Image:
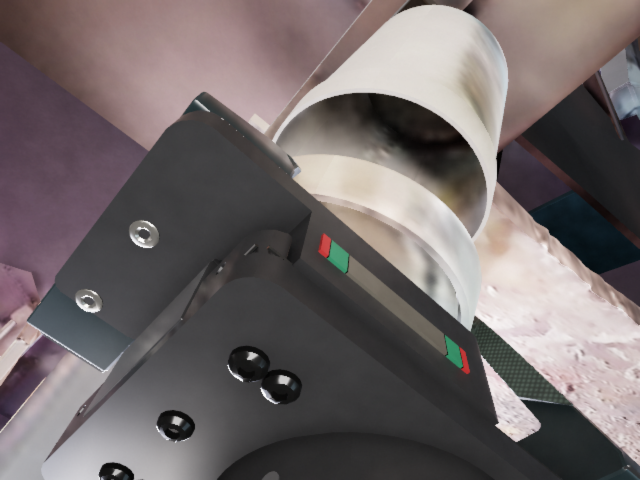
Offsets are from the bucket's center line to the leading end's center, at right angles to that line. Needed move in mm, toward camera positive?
9.0 mm
